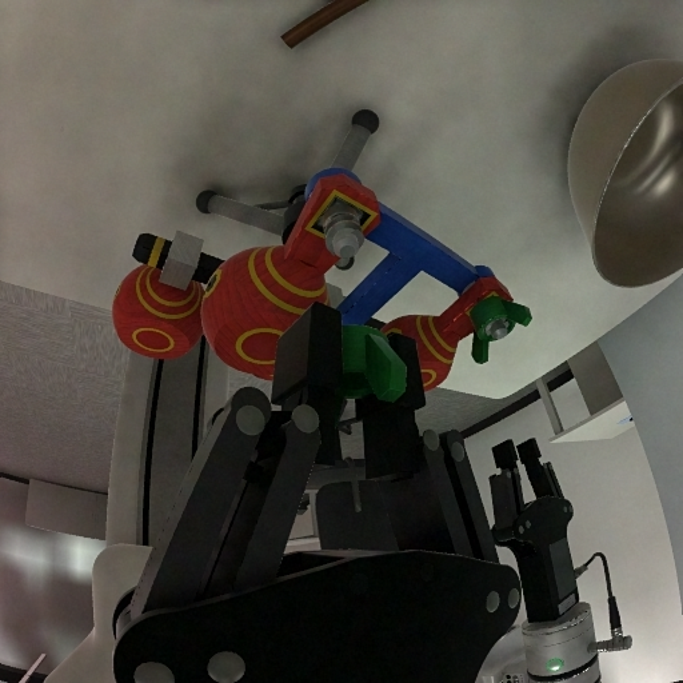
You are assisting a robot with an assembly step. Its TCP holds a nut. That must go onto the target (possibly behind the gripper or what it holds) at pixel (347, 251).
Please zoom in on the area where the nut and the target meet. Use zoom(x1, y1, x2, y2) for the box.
zoom(200, 170, 510, 480)
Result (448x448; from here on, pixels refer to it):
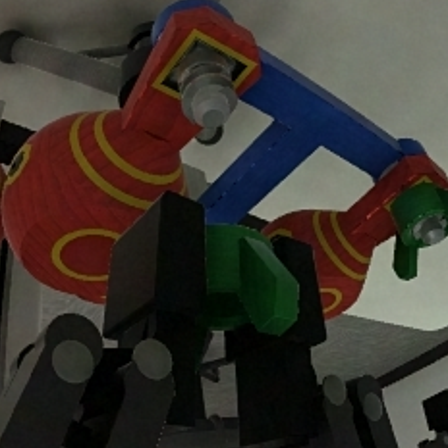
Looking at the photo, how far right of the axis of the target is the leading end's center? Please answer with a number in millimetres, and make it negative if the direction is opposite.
-3.3
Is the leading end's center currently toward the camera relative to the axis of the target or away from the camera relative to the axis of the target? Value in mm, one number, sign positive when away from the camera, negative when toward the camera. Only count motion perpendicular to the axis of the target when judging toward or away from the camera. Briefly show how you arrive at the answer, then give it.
Leading end at (219, 250), target at (213, 118)
Gap along the axis ≈ 24.5 mm
Pushed straight on, it lands at (201, 148)
Its miss has a component of 27.4 px away from the camera
Scale that way ≈ 3.77 px/mm
Offset = 27.4 / 3.77 = 7.3 mm
Answer: +7.3
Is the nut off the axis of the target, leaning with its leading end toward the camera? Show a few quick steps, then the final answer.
If it were straight, the nut would be seen about 56° from end-on
It's seen about 60° from end-on
Its tail end leans 60 - 56 = 4° away from the camera, so its leading end points toward the camera
Answer: Yes
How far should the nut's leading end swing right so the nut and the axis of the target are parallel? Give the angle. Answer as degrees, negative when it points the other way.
-7
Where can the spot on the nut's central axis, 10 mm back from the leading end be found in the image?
(220, 305)
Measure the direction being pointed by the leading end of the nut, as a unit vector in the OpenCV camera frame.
[-0.01, -0.87, 0.50]
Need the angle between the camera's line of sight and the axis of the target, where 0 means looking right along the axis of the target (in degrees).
42 degrees
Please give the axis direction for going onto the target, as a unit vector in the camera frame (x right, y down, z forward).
[-0.12, -0.82, 0.56]
